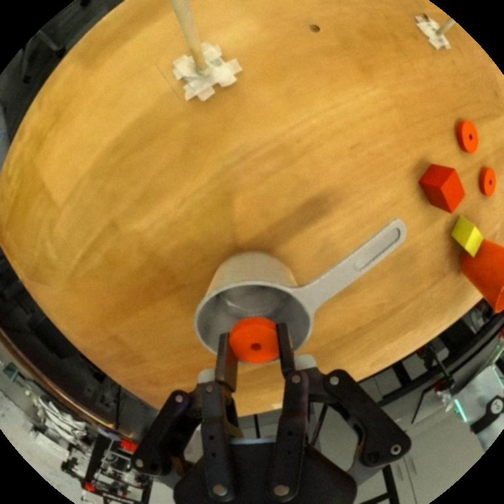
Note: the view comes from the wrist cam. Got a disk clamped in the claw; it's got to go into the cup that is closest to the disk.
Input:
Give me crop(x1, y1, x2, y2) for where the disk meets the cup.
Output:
crop(140, 230, 370, 460)
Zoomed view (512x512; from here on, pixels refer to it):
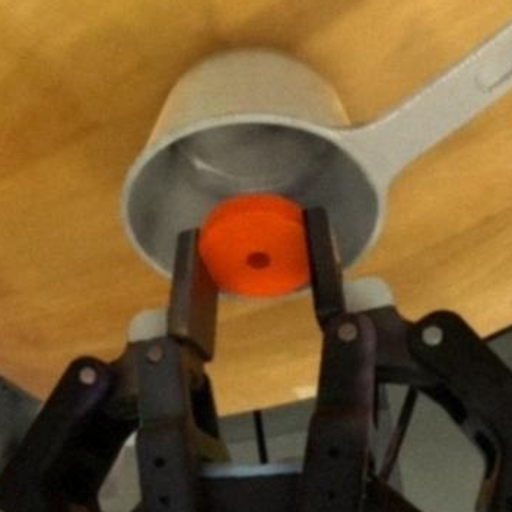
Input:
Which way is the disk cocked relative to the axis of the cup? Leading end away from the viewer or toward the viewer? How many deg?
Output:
6° away
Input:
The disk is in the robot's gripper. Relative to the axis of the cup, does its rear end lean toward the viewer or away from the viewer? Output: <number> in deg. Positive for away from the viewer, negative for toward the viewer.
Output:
-6
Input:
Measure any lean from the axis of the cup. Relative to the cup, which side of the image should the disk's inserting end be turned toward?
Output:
Left
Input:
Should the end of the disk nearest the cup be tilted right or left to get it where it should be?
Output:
left
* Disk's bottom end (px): (258, 238)
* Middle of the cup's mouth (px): (252, 226)
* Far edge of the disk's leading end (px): (258, 277)
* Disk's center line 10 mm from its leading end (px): (257, 259)
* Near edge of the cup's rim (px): (252, 122)
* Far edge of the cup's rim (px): (253, 297)
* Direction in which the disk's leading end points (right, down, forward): [0.04, -0.33, 0.94]
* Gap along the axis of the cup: 4.2 mm
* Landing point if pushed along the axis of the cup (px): (258, 228)
